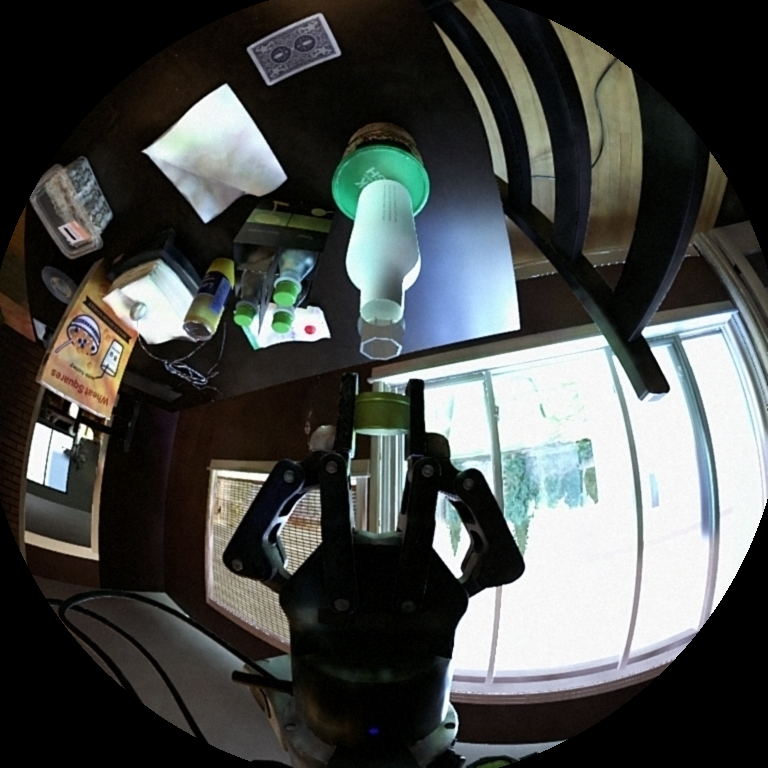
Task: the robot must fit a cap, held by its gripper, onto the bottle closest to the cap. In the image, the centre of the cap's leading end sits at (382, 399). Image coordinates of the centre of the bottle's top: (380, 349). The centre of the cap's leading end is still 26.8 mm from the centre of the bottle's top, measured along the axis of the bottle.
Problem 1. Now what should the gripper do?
Swing the cap's back end 8° toward the viewer, pivoting on its leading end. Shift the cap 1.4 mm to the left and 1.4 mm toward the viewer. Then push it straight on.
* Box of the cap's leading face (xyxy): [353, 391, 411, 405]
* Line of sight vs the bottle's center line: 58°
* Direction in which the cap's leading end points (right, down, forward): [0.03, -0.96, 0.28]
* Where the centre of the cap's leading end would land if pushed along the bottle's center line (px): (383, 350)
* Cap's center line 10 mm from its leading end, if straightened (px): (381, 419)
